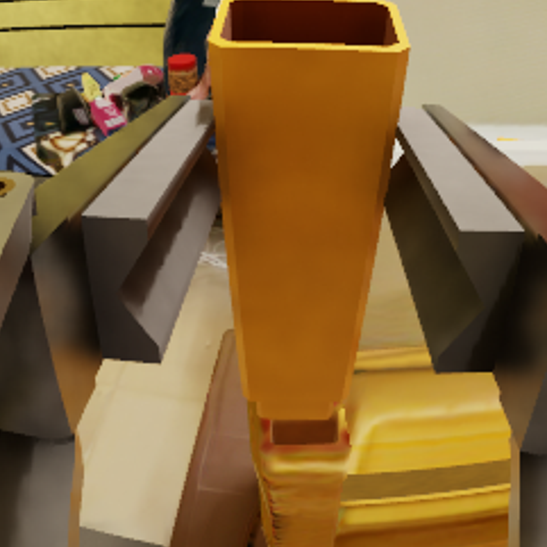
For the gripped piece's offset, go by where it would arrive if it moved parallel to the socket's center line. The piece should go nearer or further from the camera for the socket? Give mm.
Further, 7 mm.
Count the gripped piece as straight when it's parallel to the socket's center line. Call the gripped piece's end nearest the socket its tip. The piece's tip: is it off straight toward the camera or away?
Away, by 7°.
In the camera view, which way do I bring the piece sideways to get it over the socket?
To the right
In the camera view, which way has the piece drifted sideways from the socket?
To the left
